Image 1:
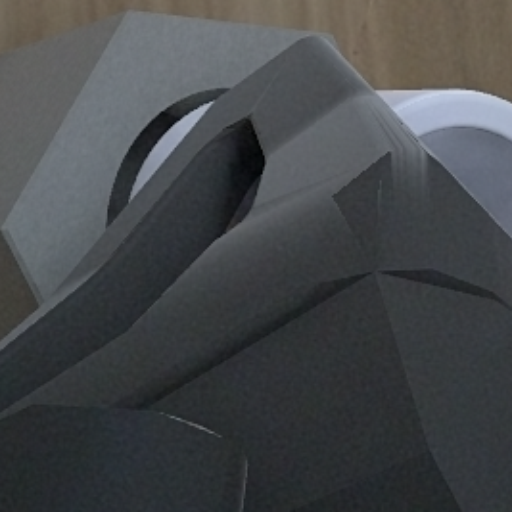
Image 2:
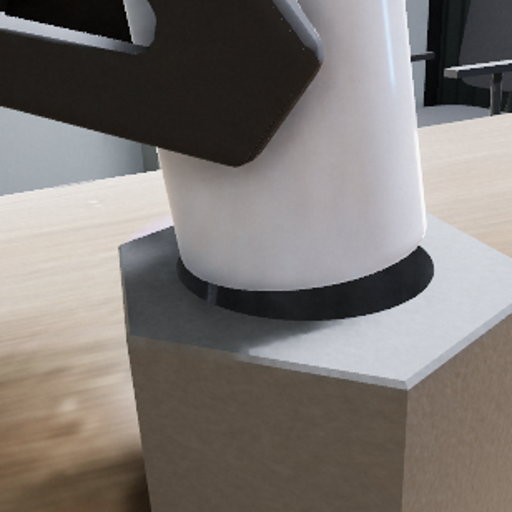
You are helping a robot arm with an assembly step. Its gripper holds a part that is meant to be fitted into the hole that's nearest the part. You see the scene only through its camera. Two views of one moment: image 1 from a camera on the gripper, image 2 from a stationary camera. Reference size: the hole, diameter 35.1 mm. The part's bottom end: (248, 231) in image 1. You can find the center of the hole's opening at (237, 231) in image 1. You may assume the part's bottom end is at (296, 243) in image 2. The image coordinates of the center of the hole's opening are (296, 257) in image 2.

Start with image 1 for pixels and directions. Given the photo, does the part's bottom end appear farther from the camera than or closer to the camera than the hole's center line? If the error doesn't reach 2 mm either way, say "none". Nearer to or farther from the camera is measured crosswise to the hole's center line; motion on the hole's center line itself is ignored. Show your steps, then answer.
Image 1: leading end at (248, 231), hole at (237, 231)
Image 2: leading end at (296, 243), hole at (296, 257)
Let g be the gap along the axis, d the offset away from image 1's camera, and s the offset downward in image 1
s ≈ 0.0 mm
In image 1 it looks 1.4 mm out along the axis: 0.53 g + 0.85 d = 1.4
In image 2 it looks 2.0 mm out along the axis: 0.91 g - 0.39 d - 0.15 s = 2.0
Solving: g = 2.3 mm, d = 0.2 mm
=> none
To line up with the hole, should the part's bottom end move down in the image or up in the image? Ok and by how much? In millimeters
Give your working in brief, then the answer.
Leading end at (248, 231), hole at (237, 231)
Gap along the axis ≈ 2.3 mm
Pushed straight in, it lands at (238, 231)
Its miss has a component of 0.2 px down in the image
Scale that way ≈ 8.31 px/mm
Offset = 0.2 / 8.31 = 0.0 mm
=> 0.0 mm
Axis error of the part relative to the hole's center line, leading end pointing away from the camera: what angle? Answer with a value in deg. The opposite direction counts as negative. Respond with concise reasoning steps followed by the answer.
If it were straight, the part would be seen about 32° from end-on
It's seen about 28° from end-on
Its tail end leans 32 - 28 = 4° closer to the camera, so its leading end points farther from the camera
=> +4
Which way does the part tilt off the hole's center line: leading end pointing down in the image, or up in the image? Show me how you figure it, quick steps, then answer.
Leading end at (248, 231)
10 mm back along its center line: (289, 238)
If it were straight, that would be at (296, 229)
The difference has a component of 9.0 px down in the image
At about 8.9 px/mm, that's 9.0 / 8.9 = 1.0 mm
Its tail end leans asin(1.0 / 10) = 6° that way, so its leading end points up in the image
=> Up
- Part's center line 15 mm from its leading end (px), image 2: (279, 142)
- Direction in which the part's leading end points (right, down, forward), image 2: [0.23, 0.94, 0.25]
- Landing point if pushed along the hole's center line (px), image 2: (296, 258)
